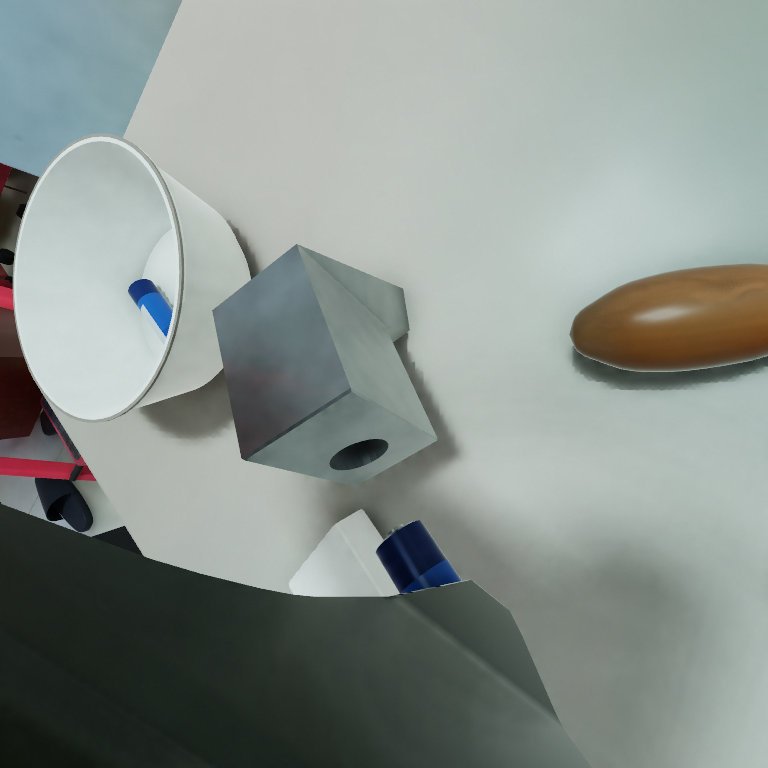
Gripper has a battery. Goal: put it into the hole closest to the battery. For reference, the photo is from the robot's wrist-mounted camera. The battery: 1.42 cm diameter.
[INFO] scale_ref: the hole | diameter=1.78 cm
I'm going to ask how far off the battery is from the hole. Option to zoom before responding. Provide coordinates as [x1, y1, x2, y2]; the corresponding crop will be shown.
[280, 390, 500, 610]
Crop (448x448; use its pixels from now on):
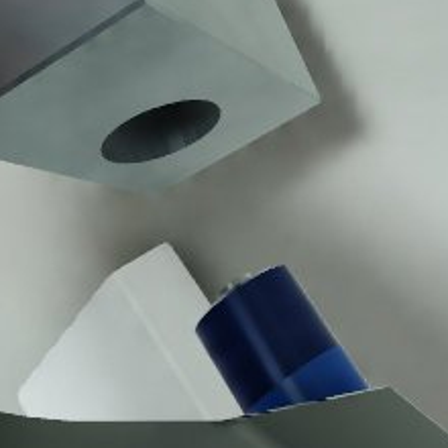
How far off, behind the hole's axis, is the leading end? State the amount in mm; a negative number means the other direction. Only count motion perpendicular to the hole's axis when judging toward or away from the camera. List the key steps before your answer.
Leading end at [233, 285], hole at [161, 132]
Gap along the axis ≈ 23.1 mm
Pushed straight in, it lands at [175, 127]
Its miss has a component of 0.6 px toward the viewer
Scale that way ≈ 2.75 px/mm
Offset = 0.6 / 2.75 = 0.2 mm
Answer: -0.2
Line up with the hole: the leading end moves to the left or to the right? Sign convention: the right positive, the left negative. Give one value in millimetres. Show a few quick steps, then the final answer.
Leading end at [233, 285], hole at [161, 132]
Gap along the axis ≈ 23.1 mm
Pushed straight in, it lands at [175, 127]
Its miss has a component of 14.9 px to the right
Scale that way ≈ 7.15 px/mm
Offset = 14.9 / 7.15 = 2.1 mm
Answer: -2.1
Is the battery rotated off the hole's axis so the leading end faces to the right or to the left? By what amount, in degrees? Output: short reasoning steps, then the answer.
Leading end at [233, 285]
10 mm back along its center line: [278, 356]
If it were straight, that would be at [262, 365]
The difference has a component of 18.2 px to the right
At about 8.24 px/mm, that's 18.2 / 8.24 = 2.2 mm
Its rear end leans asin(2.2 / 10) = 13° that way, so its leading end points to the left
Answer: 13° left
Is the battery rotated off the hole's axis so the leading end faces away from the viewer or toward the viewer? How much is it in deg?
0°
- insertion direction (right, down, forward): [-0.34, -0.80, 0.50]
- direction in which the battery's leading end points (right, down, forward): [-0.54, -0.70, 0.47]
